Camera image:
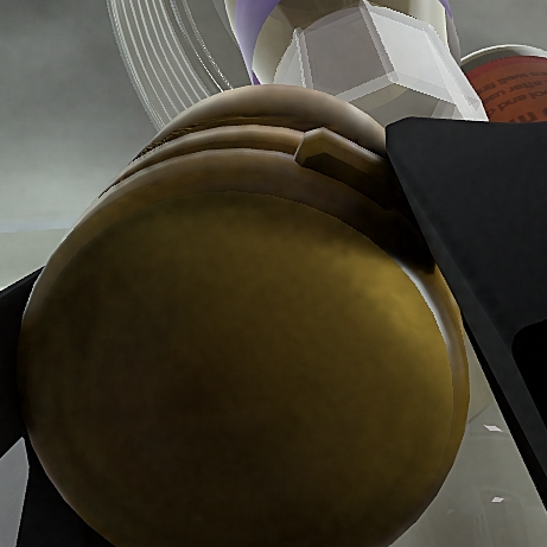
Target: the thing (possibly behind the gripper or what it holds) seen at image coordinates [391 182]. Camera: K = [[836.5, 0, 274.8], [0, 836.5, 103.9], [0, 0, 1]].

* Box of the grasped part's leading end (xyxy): [124, 82, 430, 373]
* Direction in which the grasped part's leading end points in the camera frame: [0.09, -0.20, 0.98]
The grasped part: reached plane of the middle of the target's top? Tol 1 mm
No
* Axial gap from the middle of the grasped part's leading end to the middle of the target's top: 9.5 mm
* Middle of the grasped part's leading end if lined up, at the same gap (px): (404, 223)
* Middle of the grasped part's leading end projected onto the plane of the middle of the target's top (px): (273, 191)
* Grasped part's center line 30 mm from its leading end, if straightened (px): (282, 440)
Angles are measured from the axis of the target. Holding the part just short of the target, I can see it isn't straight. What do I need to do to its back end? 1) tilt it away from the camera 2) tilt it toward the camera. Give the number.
1
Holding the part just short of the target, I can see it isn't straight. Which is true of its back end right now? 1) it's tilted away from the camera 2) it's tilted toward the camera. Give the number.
2
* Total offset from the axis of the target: 14.3 mm
